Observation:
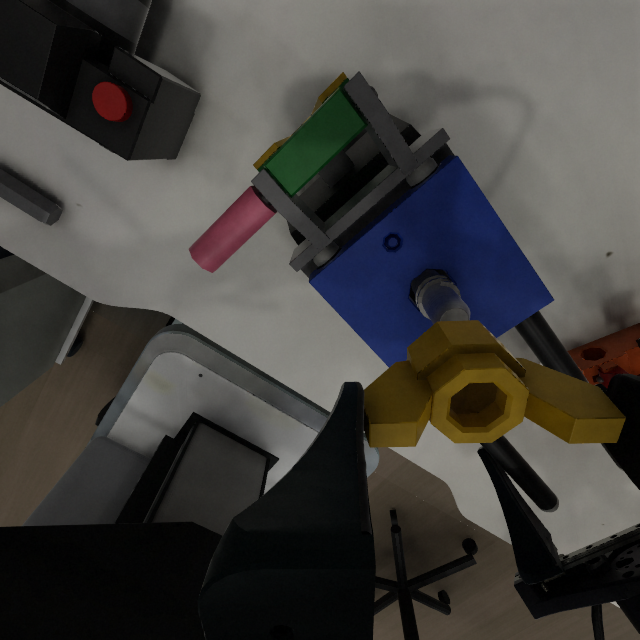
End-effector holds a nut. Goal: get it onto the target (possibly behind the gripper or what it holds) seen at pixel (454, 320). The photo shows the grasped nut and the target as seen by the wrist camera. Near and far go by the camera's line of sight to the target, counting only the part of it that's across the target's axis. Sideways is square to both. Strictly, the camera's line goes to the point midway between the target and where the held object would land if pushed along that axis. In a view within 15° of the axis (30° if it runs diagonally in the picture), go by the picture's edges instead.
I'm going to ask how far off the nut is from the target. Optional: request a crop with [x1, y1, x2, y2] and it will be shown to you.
[310, 270, 540, 500]
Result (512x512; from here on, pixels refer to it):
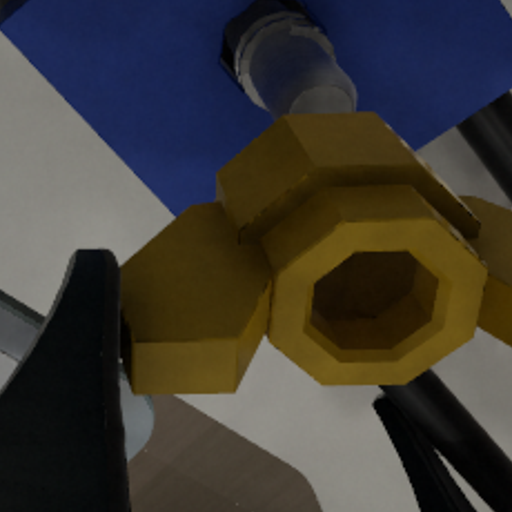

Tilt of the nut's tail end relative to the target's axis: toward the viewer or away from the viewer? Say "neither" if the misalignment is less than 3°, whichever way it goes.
neither

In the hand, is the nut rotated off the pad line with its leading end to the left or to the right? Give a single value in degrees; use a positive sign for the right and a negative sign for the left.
-1

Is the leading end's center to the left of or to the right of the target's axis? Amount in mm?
left, 9.2 mm

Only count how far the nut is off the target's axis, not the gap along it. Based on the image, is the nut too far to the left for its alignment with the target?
Yes

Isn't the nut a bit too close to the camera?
No

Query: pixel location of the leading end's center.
(316, 204)

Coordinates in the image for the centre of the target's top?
(321, 113)

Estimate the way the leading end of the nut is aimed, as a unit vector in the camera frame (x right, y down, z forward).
[0.03, -0.41, 0.91]
